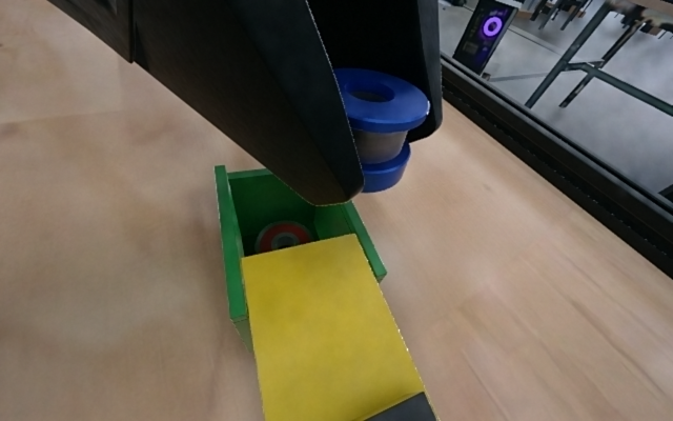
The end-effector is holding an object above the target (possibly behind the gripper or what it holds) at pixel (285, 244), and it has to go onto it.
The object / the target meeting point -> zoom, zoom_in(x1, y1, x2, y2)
zoom_in(120, 10, 420, 310)
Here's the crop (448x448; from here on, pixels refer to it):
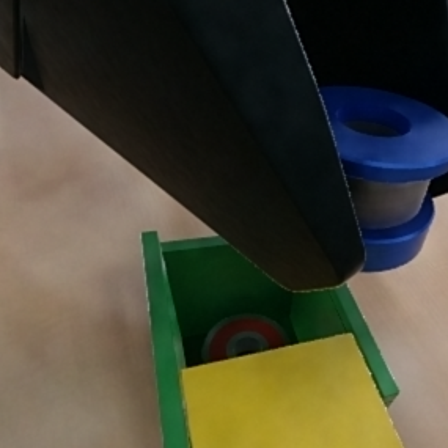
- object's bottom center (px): [351, 223]
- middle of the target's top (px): [247, 348]
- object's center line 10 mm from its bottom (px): [366, 154]
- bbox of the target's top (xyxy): [201, 313, 292, 390]
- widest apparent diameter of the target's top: 91 px
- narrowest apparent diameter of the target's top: 76 px
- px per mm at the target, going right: 4.7
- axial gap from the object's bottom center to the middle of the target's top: 39 mm
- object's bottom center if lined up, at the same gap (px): [251, 200]
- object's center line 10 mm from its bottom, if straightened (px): [370, 157]
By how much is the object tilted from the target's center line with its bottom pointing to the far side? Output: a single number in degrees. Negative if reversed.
-4.3
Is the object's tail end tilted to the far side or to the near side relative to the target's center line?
far side
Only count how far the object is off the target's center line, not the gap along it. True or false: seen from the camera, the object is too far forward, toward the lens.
True
